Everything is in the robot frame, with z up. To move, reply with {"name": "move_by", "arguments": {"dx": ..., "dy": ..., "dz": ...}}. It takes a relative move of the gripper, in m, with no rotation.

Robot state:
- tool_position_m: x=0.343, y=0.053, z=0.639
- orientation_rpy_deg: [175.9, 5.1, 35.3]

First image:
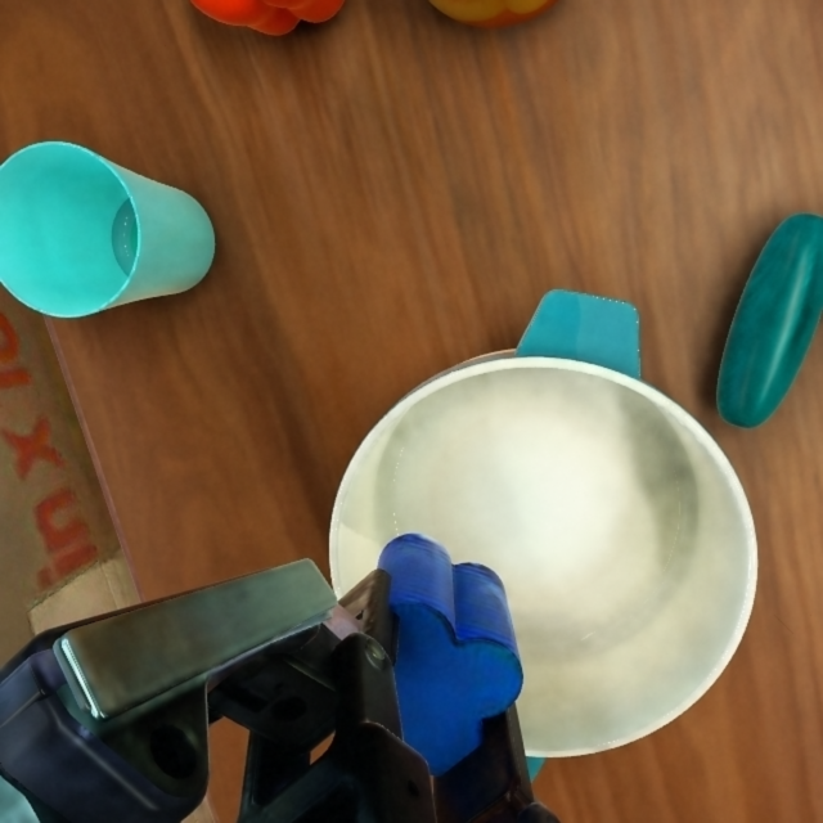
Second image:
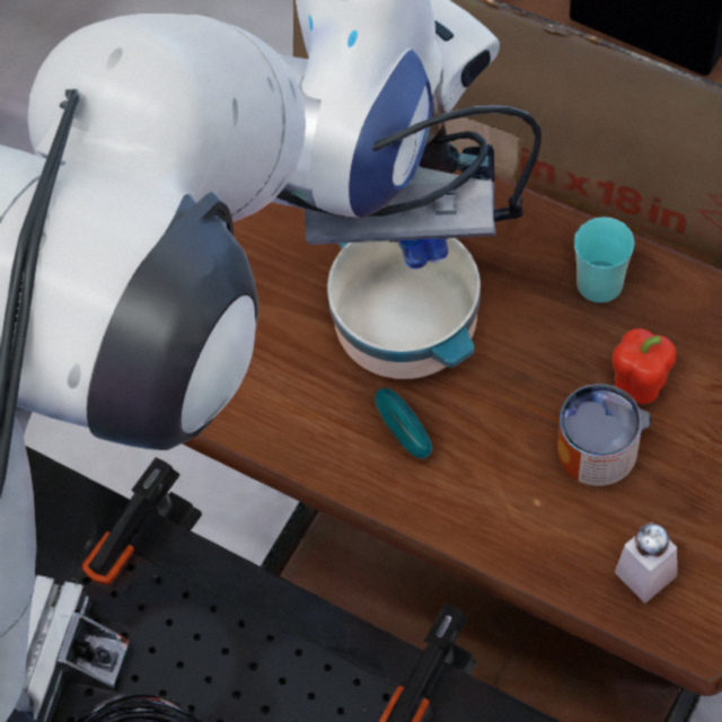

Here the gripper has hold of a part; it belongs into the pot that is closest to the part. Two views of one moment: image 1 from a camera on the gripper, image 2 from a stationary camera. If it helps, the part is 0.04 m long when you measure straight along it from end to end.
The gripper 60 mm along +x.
{"name": "move_by", "arguments": {"dx": 0.060, "dy": 0.000, "dz": 0.000}}
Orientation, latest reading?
[175.9, 5.1, 35.3]
